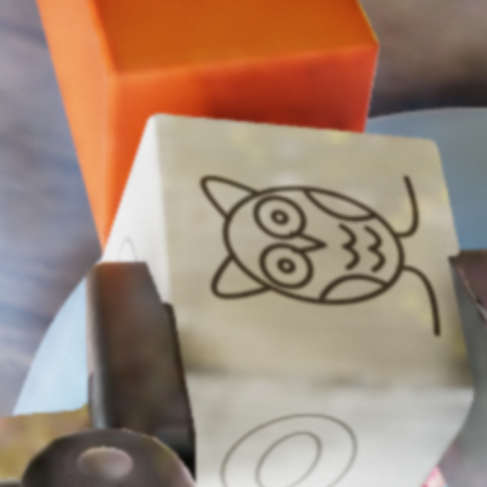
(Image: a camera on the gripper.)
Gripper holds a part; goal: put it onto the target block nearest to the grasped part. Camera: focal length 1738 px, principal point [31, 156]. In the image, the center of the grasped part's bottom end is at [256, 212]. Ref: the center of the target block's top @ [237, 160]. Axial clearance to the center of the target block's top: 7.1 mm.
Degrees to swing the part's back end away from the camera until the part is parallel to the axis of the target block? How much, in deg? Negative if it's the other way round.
-4

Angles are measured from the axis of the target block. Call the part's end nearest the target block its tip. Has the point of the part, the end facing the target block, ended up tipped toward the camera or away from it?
Toward the camera

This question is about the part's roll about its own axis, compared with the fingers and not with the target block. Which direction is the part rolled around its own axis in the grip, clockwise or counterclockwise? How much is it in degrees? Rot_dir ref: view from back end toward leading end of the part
9 deg clockwise

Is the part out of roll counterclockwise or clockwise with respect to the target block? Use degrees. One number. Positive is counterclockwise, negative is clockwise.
-9

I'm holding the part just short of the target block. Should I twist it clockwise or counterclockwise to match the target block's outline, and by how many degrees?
Counterclockwise, 9 degrees.

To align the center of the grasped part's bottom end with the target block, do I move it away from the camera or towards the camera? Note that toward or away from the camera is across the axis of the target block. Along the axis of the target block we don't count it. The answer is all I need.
towards

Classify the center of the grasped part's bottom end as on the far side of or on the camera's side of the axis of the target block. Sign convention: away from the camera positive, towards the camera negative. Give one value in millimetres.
0.8

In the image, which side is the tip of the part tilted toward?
Right

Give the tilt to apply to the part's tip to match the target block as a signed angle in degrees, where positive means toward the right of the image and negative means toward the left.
-10°

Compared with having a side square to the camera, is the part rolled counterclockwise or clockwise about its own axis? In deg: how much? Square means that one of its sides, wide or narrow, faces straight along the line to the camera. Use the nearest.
19 deg clockwise

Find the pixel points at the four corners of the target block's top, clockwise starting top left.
[109, 76], [384, 43], [350, 234], [104, 267]

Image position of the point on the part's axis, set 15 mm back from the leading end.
[271, 332]

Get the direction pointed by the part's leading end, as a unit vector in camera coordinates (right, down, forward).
[-0.02, -0.78, 0.63]

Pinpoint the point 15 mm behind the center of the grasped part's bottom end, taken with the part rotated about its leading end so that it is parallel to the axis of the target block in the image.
[295, 320]

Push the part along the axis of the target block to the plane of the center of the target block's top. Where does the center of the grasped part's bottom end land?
[239, 165]
